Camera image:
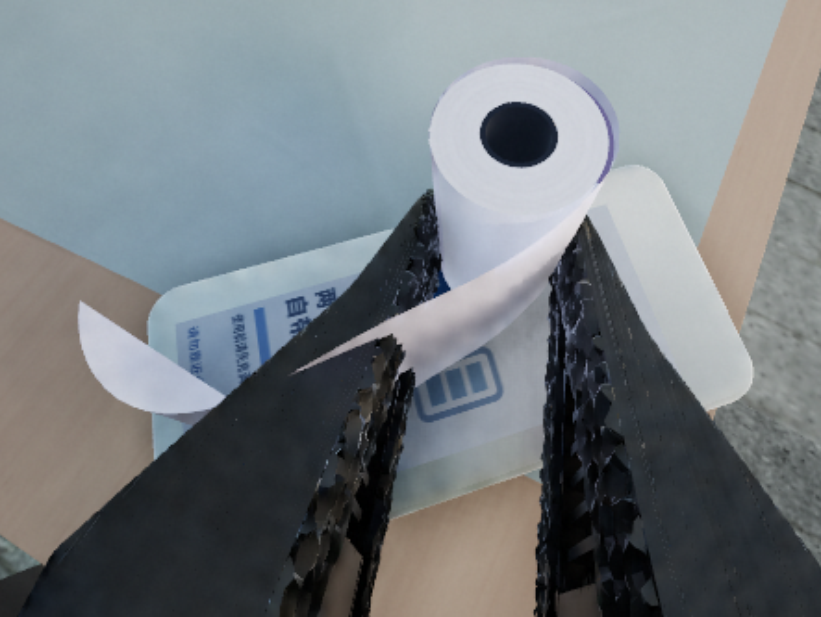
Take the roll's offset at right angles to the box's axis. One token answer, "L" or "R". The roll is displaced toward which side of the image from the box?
L
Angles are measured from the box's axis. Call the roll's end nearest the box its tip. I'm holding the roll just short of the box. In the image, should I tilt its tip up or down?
Up
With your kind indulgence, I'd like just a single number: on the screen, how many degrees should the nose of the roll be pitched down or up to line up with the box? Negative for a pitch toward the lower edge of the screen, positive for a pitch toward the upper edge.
+4°
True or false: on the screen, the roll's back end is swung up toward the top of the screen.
True
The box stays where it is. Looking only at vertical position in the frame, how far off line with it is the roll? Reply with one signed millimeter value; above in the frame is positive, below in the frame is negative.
+1.6 mm
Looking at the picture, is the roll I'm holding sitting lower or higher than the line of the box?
higher
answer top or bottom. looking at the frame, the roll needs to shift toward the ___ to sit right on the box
bottom
